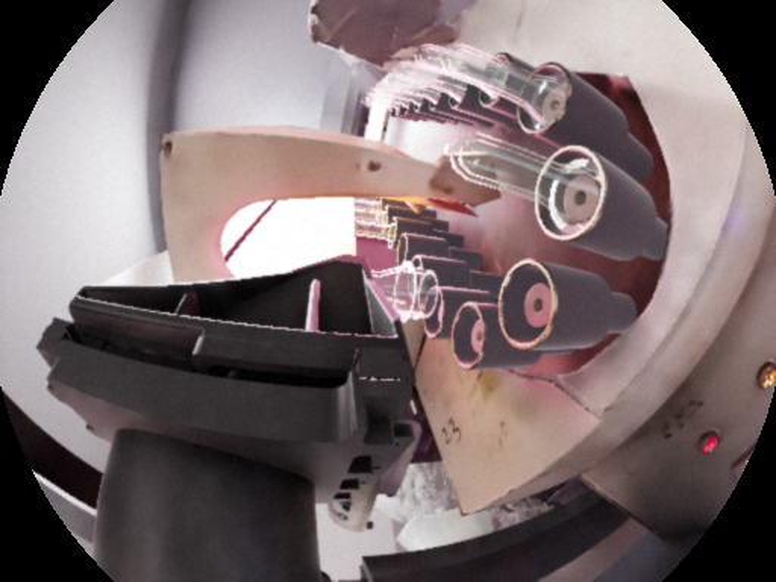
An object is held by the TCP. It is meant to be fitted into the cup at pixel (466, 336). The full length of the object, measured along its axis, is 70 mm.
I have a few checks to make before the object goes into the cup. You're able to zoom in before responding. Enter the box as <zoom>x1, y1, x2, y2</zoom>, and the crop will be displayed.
<zoom>340, 170, 560, 390</zoom>
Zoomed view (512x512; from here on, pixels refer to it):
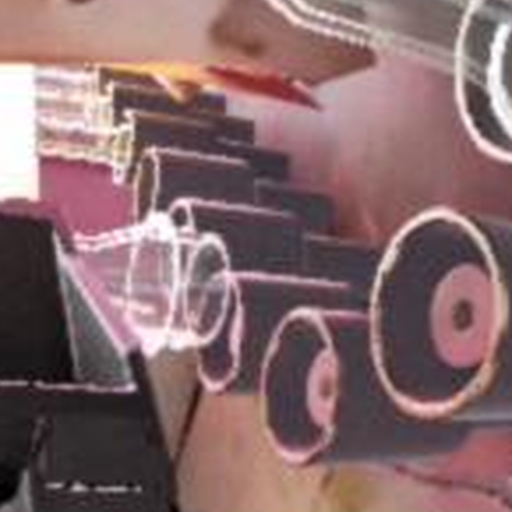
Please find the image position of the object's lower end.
(204, 290)
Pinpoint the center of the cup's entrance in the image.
(295, 388)
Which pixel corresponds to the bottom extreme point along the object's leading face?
(200, 346)
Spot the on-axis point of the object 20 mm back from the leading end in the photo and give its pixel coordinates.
(118, 280)
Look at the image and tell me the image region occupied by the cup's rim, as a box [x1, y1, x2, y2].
[264, 319, 331, 456]
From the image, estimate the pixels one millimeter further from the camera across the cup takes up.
2.0
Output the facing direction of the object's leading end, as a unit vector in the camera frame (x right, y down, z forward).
[0.96, 0.10, 0.26]
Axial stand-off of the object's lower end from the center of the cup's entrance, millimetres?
27.6 mm
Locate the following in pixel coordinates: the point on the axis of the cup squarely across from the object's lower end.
(189, 383)
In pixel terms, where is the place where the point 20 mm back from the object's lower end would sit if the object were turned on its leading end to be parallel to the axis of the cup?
(117, 281)
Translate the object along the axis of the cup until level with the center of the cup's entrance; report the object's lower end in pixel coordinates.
(312, 300)
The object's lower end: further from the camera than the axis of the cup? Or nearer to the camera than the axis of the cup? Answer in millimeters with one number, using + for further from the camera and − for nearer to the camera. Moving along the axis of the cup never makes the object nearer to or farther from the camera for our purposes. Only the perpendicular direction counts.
-5.3
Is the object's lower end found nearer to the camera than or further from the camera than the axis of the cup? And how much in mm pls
nearer, 5.3 mm
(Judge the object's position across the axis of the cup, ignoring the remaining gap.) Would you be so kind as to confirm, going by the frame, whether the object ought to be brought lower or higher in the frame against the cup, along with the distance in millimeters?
Lower, 21.4 mm
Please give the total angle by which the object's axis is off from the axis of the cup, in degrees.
3°
